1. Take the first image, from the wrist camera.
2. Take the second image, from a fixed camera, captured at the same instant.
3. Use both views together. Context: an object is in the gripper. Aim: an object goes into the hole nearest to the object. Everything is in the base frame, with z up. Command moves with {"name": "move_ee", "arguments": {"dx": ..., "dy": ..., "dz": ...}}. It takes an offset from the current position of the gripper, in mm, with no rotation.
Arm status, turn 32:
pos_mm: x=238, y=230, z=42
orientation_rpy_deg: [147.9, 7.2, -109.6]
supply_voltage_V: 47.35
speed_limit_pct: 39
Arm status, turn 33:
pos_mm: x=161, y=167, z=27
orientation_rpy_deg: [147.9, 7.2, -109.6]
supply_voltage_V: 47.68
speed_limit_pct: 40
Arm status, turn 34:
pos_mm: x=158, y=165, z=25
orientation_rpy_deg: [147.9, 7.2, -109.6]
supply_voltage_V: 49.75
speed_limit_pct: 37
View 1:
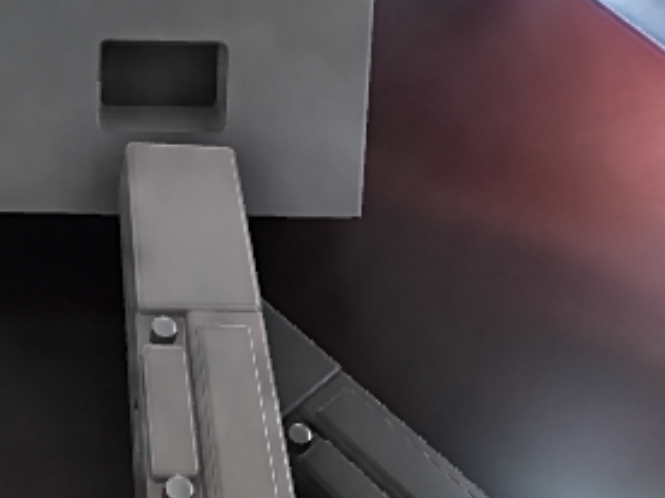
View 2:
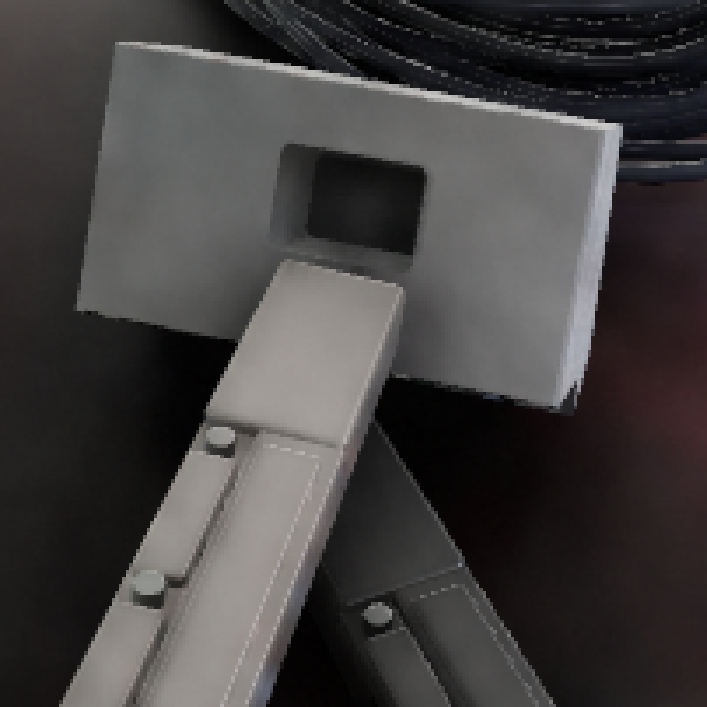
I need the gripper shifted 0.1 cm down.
{"name": "move_ee", "arguments": {"dx": 0, "dy": 0, "dz": -1}}

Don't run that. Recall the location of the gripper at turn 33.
x=161, y=167, z=27

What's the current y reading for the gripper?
165
